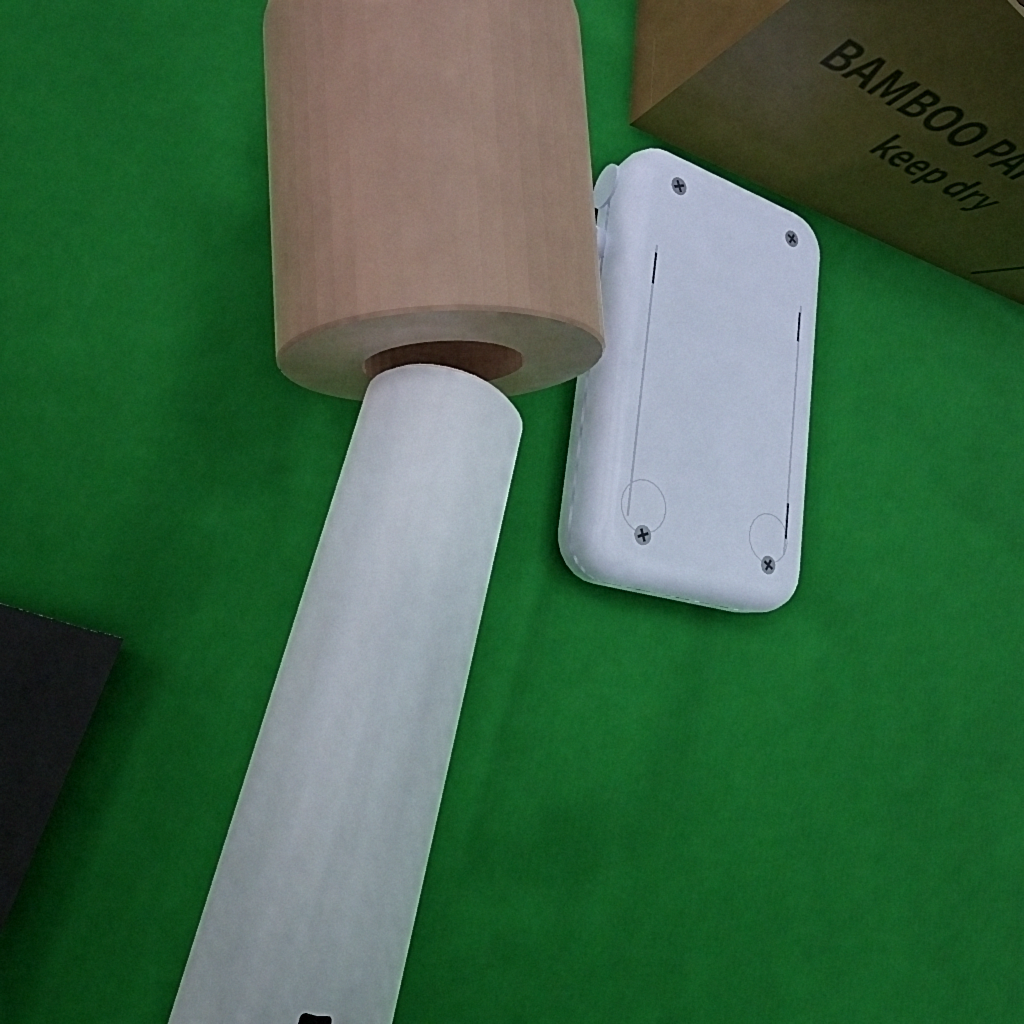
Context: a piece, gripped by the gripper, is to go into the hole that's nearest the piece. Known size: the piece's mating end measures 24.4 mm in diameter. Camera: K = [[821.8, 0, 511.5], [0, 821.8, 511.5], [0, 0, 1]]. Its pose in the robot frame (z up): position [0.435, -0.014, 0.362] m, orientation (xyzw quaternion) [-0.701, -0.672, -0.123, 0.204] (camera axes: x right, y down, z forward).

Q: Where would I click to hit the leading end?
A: (447, 404)
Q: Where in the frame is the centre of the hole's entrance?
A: (444, 365)
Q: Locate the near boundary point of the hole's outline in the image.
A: (442, 340)
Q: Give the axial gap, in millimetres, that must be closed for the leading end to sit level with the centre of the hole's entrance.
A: 6 mm
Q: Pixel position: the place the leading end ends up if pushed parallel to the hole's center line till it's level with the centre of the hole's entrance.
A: (444, 365)
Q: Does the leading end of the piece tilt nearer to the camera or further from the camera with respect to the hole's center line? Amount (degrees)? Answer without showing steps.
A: further, 17.4°
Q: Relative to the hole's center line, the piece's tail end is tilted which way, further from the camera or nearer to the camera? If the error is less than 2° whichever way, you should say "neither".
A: nearer
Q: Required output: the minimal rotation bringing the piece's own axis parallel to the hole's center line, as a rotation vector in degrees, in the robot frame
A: [0, 9, 22]
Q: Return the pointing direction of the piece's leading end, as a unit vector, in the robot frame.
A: [-0.92, 0.37, -0.16]
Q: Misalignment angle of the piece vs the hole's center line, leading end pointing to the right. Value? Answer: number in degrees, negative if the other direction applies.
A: 16.1
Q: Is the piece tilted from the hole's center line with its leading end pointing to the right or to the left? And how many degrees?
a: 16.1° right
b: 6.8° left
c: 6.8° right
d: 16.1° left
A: a
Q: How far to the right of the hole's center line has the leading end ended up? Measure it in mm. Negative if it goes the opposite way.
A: 0
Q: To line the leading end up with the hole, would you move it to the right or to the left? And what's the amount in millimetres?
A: 0 mm
